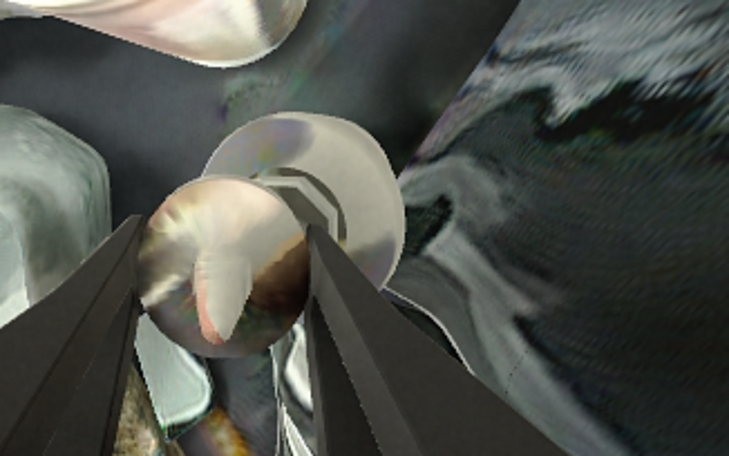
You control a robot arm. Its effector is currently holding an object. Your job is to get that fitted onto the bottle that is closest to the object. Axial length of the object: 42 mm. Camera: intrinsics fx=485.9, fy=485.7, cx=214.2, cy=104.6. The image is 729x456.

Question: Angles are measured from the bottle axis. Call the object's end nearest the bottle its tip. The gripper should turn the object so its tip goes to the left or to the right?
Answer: So the tip goes to the right.
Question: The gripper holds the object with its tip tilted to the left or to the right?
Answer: The tip is tilted to the left.
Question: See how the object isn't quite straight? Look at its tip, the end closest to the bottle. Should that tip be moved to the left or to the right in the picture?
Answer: Right
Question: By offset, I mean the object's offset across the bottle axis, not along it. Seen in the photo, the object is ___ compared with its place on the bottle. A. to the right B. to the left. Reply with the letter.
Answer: B
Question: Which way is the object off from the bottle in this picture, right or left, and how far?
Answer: Left, 9.6 mm
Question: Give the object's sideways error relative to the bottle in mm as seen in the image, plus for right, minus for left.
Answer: -9.6 mm
